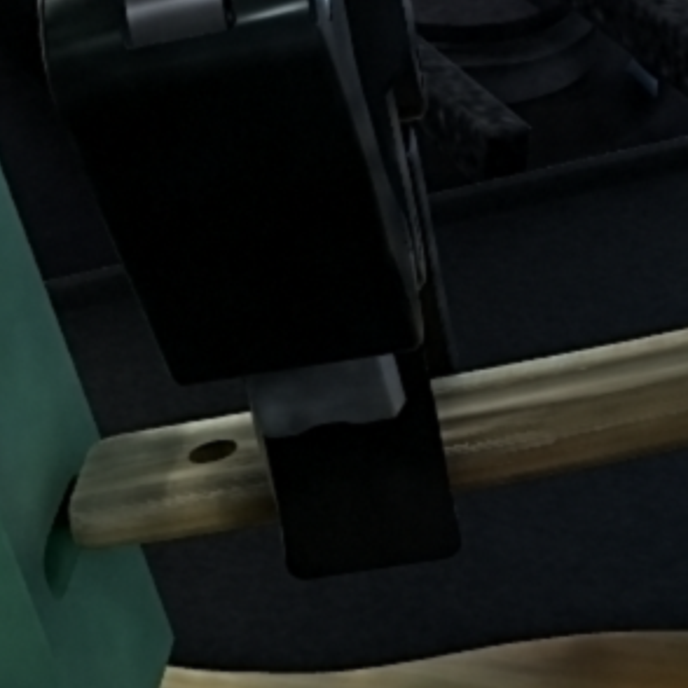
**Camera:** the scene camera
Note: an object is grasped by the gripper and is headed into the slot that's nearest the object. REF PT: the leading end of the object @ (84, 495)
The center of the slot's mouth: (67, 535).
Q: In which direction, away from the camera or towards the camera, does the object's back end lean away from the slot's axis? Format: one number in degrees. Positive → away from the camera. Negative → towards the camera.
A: 1
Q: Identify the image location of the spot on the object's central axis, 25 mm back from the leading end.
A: (272, 453)
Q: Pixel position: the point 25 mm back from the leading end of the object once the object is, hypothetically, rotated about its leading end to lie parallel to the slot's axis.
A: (270, 451)
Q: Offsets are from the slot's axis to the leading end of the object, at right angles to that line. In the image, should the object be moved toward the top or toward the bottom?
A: Bottom
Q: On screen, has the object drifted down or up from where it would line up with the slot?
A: Up
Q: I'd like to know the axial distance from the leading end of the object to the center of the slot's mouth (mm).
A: 3
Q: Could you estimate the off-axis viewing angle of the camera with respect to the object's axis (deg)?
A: 74
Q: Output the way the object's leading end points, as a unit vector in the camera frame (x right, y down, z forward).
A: [-0.93, 0.23, 0.30]
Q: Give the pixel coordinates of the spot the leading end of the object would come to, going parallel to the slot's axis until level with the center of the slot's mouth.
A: (64, 500)
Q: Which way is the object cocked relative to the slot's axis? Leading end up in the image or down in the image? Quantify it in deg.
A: 1 degree up
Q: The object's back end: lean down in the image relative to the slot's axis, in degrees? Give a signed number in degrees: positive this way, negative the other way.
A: 1
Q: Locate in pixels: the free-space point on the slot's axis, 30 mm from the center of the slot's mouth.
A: (293, 482)
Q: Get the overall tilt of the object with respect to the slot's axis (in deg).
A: 1
